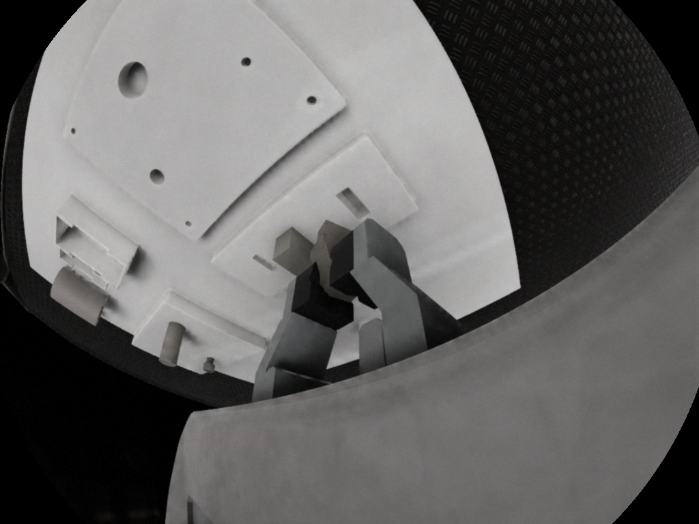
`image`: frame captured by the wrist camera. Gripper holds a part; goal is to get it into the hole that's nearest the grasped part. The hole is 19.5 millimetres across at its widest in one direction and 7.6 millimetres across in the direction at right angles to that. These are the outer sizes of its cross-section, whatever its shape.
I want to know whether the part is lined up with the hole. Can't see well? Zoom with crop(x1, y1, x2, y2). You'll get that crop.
crop(270, 100, 420, 250)
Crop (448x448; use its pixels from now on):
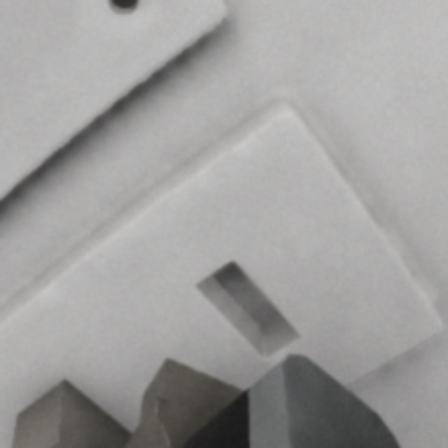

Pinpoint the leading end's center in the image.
(220, 404)

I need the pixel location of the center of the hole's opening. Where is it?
(249, 312)

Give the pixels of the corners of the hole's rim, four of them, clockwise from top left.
(194, 286), (232, 260), (301, 338), (265, 360)

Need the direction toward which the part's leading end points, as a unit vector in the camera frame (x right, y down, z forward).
[-0.02, -0.73, 0.68]

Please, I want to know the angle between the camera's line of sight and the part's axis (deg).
41

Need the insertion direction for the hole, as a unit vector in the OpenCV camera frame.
[-0.09, -0.73, 0.68]

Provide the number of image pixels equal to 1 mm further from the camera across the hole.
5.0

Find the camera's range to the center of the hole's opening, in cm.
12.5 cm

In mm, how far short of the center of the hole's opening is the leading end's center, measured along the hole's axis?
31.2 mm

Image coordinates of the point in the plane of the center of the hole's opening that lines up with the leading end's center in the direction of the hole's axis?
(206, 273)

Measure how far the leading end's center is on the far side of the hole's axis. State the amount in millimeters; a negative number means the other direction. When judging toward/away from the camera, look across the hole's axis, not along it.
-8.7

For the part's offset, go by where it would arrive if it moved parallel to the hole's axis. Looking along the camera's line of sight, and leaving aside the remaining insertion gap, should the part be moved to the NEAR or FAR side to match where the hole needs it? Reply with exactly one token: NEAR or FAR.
FAR

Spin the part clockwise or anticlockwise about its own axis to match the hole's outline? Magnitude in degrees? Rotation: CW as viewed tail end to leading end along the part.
24° clockwise

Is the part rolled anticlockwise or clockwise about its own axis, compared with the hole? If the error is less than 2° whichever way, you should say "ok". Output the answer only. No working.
Anticlockwise

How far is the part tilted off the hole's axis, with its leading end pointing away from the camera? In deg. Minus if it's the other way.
1

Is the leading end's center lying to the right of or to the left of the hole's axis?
Left

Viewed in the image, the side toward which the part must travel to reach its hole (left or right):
Right

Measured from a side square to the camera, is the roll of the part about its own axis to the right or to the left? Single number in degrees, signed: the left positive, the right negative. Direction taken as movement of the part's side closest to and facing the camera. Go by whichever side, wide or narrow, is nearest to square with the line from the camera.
-30

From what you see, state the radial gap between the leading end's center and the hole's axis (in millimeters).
10.5
